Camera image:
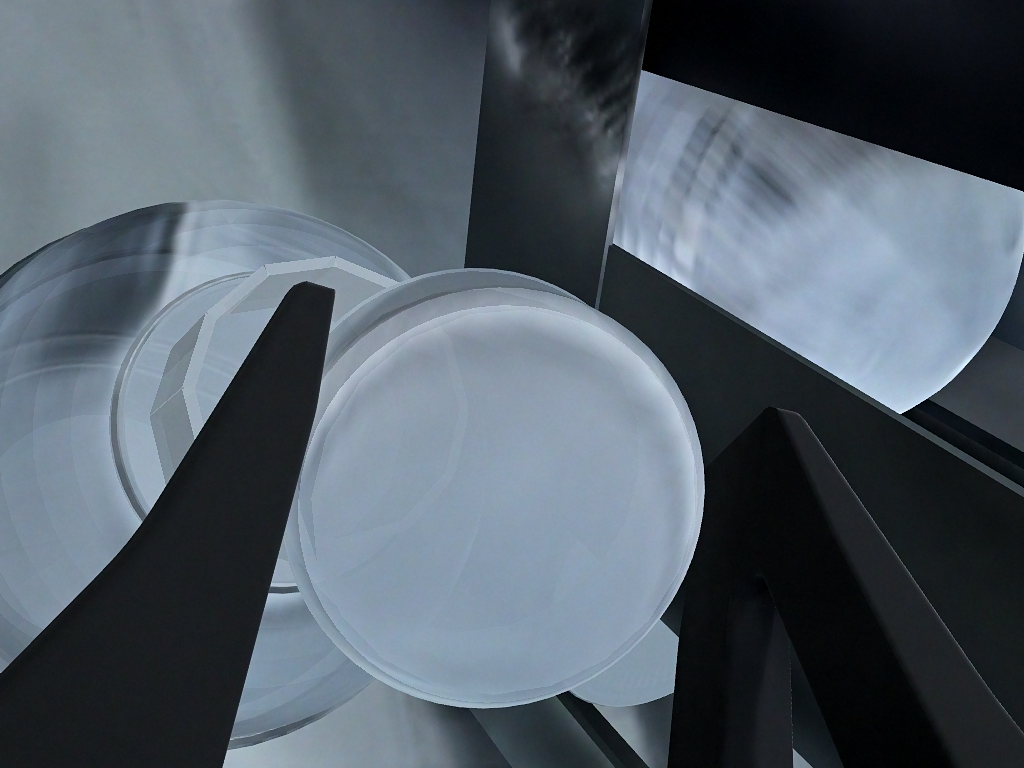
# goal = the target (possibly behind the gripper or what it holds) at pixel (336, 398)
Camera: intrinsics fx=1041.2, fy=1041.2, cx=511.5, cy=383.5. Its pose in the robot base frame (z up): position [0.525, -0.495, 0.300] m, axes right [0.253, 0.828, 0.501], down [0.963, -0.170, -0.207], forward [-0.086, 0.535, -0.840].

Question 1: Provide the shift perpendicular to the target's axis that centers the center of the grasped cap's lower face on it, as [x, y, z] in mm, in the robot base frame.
[-12.1, -6.0, 0.0]
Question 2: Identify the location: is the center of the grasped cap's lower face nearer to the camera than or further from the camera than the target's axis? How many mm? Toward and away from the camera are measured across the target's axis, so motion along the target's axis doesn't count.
further, 4.0 mm
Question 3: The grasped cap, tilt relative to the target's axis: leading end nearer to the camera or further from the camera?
further
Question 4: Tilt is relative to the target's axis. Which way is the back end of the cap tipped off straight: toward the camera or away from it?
The back end is tipped toward the camera.
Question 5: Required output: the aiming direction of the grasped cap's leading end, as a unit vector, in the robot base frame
[-0.27, 0.35, -0.90]
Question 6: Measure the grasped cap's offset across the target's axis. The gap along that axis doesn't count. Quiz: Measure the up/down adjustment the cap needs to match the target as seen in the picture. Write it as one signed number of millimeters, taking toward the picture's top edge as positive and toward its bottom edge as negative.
+12.9 mm
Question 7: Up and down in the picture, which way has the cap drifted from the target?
Down
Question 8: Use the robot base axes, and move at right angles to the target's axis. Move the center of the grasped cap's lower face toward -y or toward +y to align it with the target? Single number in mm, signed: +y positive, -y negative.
-6.0
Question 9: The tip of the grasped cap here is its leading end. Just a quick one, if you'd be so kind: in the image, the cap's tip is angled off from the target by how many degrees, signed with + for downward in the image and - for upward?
-12°
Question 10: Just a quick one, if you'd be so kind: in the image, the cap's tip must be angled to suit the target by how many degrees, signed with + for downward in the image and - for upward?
+12°
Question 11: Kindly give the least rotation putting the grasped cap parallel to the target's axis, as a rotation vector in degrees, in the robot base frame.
[-21, -16, 0]
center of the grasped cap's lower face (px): [474, 463]
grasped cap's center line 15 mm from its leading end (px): [504, 496]
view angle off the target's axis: 24 degrees
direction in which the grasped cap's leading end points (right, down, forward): [-0.22, -0.14, 0.97]
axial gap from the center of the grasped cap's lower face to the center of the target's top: 18.5 mm
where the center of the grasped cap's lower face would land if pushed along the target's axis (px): [403, 484]
